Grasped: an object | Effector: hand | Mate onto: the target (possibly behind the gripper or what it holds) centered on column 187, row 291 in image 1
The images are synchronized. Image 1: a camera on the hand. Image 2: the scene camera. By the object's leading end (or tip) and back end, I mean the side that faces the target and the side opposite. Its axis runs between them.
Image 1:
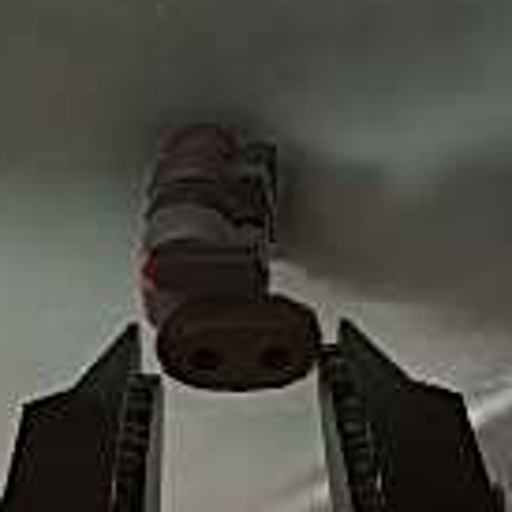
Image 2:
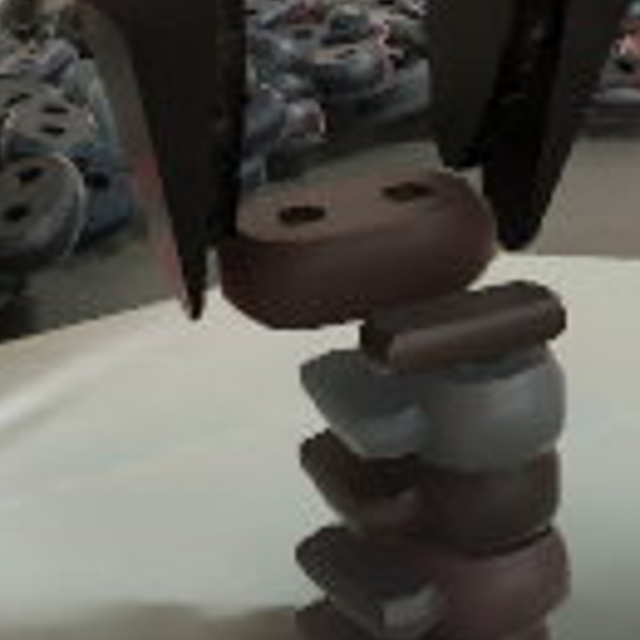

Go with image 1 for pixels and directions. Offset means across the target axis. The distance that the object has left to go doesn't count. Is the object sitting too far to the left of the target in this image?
No
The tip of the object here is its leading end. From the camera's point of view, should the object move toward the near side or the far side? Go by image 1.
Toward the near side.
